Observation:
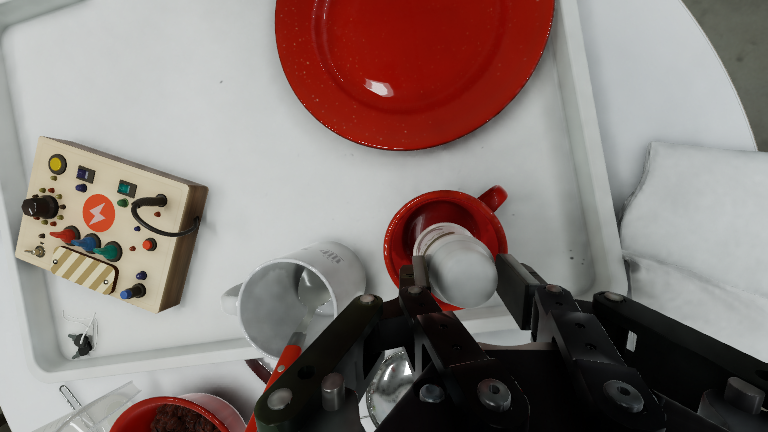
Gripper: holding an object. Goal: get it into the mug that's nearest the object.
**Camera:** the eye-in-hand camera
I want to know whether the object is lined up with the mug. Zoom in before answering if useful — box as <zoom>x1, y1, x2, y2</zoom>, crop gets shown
<zoom>340, 140, 540, 340</zoom>
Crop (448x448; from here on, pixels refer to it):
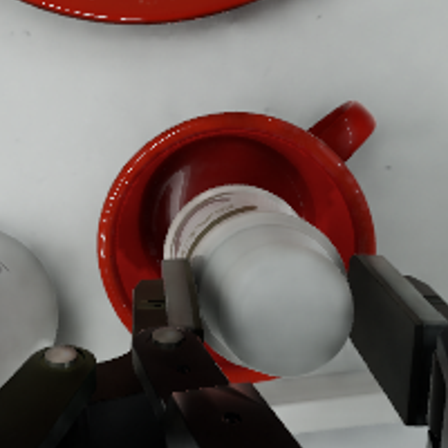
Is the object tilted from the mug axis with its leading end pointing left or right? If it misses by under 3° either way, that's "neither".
Left
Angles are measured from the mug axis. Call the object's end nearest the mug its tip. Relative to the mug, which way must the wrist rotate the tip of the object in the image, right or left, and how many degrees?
Right, 6 degrees
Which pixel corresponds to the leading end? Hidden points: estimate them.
(236, 256)
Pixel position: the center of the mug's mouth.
(232, 250)
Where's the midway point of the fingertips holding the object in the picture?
(267, 293)
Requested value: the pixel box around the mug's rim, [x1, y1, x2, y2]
[109, 126, 361, 372]
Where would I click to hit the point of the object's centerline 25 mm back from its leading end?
(250, 272)
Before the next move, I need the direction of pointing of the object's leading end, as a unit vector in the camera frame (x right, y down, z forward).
[0.05, -0.04, 1.00]
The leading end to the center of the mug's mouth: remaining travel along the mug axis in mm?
Unclear when looking along the axis: probably 10 to 34 mm. A side view would settle it.
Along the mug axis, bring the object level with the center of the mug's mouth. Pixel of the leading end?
(234, 250)
